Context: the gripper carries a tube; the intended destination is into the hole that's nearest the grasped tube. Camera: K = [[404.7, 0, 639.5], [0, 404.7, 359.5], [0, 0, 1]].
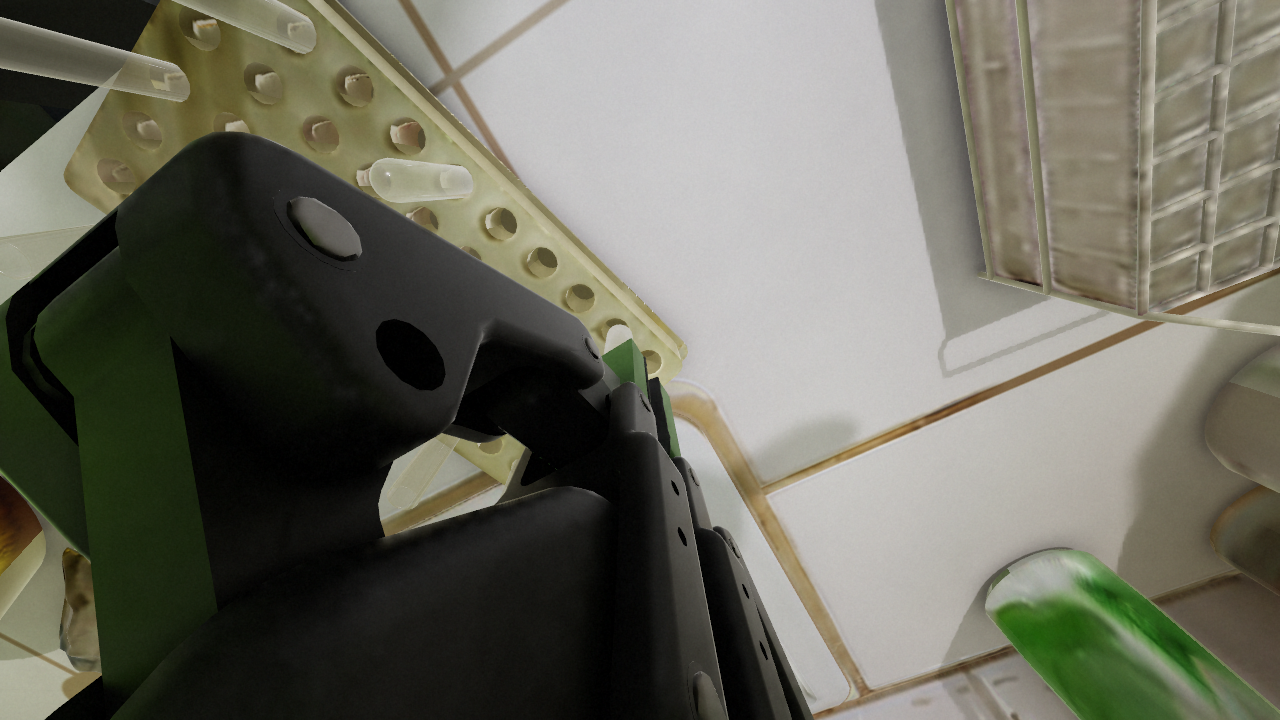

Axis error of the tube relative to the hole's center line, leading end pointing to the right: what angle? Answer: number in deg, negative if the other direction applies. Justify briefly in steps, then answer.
Leading end at (619, 336)
10 mm back along its center line: (619, 344)
If it were straight, that would be at (619, 344)
The difference has a component of 0.5 px to the left
At about 2.39 px/mm, that's 0.5 / 2.39 = 0.2 mm
Its back end leans asin(0.2 / 10) = 1° that way, so its leading end points to the right
Answer: +1
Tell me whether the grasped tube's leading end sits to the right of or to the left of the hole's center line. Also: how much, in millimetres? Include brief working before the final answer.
Leading end at (619, 336), hole at (615, 331)
Gap along the axis ≈ 1.4 mm
Pushed straight in, it lands at (619, 335)
Its miss has a component of 4.2 px to the right
Scale that way ≈ 2.26 px/mm
Offset = 4.2 / 2.26 = 1.9 mm
Answer: Right, 1.9 mm
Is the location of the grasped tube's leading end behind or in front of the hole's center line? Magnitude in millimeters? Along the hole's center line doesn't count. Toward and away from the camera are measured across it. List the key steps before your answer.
Leading end at (619, 336), hole at (615, 331)
Gap along the axis ≈ 1.4 mm
Pushed straight in, it lands at (619, 335)
Its miss has a component of 3.7 px away from the viewer
Scale that way ≈ 2.13 px/mm
Offset = 3.7 / 2.13 = 1.7 mm
Answer: Behind, 1.7 mm
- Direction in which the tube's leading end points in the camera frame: [-0.02, -0.39, 0.92]
